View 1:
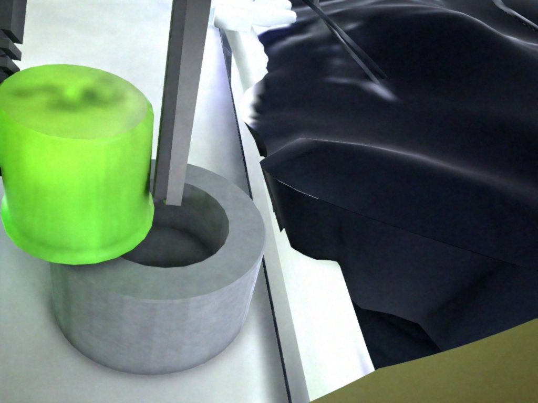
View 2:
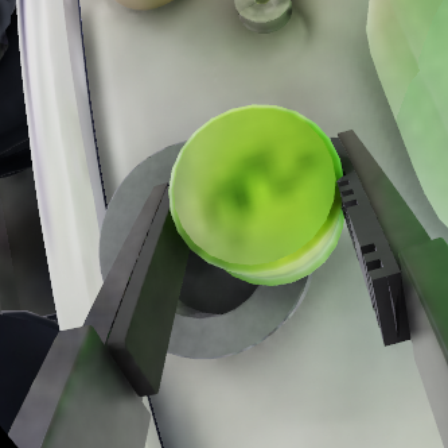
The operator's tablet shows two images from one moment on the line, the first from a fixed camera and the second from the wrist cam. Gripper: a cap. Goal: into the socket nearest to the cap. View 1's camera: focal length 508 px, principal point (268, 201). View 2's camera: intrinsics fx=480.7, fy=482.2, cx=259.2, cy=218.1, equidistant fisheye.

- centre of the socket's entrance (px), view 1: (162, 218)
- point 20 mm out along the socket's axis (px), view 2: (175, 239)
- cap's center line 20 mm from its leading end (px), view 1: (82, 151)
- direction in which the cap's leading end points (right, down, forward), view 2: [0.19, 0.19, 0.96]
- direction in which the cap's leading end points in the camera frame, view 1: [-0.25, 0.73, 0.64]
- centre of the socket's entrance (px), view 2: (198, 246)
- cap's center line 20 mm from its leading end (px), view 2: (254, 193)
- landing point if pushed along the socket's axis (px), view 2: (272, 214)
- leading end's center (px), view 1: (81, 212)
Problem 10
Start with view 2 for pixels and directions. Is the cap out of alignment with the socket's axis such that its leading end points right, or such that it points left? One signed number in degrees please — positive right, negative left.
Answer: 3.1
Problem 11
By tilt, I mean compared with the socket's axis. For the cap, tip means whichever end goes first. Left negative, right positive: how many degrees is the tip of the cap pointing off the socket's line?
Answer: 3.1°
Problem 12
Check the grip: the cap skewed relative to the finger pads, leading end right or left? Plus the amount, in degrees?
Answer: 0.3° right
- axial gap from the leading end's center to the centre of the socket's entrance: 3.5 mm
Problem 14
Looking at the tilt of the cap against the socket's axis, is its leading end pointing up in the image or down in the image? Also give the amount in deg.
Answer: 3.0° down
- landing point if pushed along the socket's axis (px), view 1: (81, 222)
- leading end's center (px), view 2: (270, 212)
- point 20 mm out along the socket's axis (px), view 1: (168, 159)
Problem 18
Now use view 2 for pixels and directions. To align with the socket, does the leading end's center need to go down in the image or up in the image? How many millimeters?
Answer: 8.3 mm down
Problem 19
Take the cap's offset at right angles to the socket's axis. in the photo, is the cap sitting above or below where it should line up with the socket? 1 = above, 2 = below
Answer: 1
